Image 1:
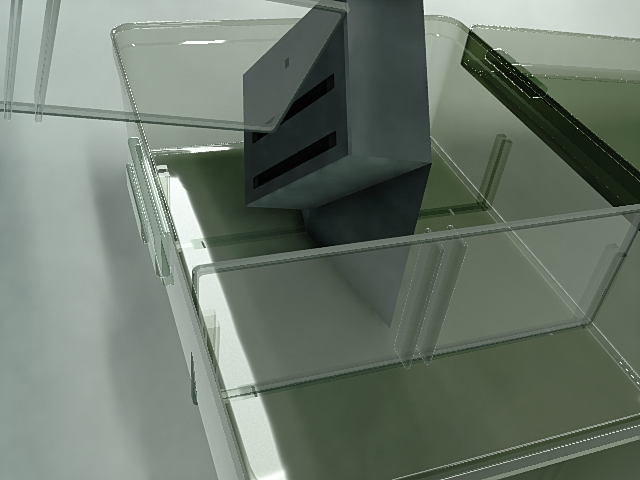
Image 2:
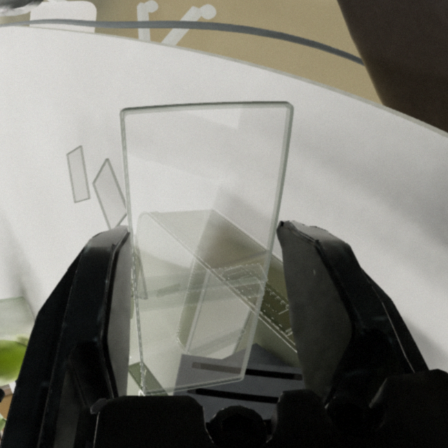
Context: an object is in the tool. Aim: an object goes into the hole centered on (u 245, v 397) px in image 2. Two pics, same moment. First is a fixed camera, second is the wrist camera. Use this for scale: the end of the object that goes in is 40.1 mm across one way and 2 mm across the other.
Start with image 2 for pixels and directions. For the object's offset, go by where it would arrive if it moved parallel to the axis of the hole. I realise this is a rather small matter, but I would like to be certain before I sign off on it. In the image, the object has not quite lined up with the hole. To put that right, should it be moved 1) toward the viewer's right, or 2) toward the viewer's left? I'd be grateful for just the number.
1
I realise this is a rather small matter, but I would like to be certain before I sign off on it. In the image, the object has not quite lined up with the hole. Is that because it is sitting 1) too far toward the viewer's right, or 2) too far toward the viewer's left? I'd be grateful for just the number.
2
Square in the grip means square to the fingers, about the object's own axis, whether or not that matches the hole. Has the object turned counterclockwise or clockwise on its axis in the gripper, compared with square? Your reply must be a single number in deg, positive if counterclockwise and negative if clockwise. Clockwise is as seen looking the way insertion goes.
10
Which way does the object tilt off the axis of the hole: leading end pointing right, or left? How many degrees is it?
0 degrees
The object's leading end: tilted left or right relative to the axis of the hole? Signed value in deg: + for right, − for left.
0
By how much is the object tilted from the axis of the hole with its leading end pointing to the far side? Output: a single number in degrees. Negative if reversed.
-1
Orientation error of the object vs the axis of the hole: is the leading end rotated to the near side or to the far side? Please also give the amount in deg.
near side, 1 degree
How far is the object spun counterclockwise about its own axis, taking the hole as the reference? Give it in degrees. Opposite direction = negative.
20
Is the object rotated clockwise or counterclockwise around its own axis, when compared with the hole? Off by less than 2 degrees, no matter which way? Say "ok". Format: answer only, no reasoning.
counterclockwise
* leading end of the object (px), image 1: x=307, y=75
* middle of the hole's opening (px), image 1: x=288, y=112
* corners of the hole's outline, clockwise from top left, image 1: x=256, y=129, x=326, y=79, x=327, y=91, x=257, y=140
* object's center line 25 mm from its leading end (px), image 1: x=192, y=60
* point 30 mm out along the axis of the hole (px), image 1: x=165, y=97
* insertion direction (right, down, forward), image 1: [0.89, 0.03, 0.45]
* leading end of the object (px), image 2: x=193, y=387
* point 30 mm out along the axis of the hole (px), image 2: x=258, y=354
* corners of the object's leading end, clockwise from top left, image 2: x=142, y=392, x=241, y=376, x=243, y=380, x=143, y=396
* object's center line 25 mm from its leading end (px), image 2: x=197, y=348
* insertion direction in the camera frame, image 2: [0.04, 0.77, 0.63]
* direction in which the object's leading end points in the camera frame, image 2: [0.04, 0.79, 0.61]
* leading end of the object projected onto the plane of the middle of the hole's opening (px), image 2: x=193, y=393
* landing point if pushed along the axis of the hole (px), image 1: x=328, y=78
